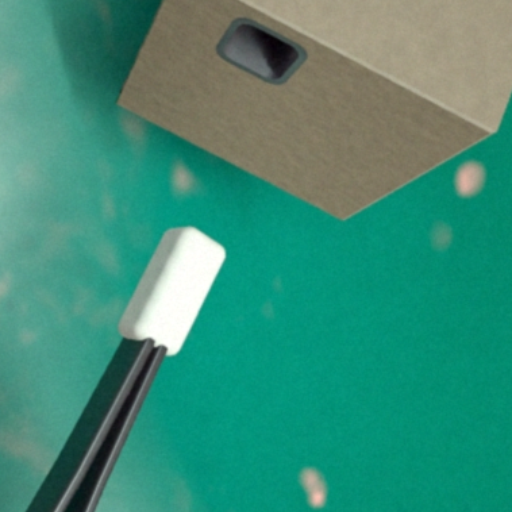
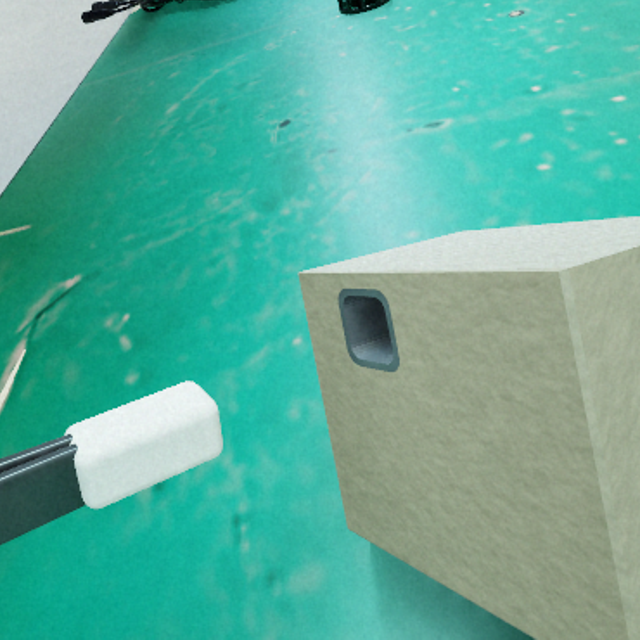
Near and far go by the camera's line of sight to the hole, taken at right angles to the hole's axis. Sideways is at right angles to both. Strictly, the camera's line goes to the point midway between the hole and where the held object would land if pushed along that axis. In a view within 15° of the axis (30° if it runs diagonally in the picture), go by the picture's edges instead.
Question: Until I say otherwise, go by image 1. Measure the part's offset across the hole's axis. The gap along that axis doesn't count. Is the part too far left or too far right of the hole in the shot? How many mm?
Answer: Right, 3.2 mm

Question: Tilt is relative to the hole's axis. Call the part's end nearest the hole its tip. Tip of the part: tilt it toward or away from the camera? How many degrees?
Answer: Away, 4°

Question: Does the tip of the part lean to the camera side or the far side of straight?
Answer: It leans to the camera side, by 4°.

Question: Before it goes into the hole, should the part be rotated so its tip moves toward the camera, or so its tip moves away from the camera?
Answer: It should be rotated so its tip moves away from the camera.

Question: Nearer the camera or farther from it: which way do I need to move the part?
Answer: Nearer the camera.

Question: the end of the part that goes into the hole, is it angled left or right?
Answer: right

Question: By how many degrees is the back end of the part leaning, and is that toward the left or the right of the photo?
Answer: 2°, toward the left.
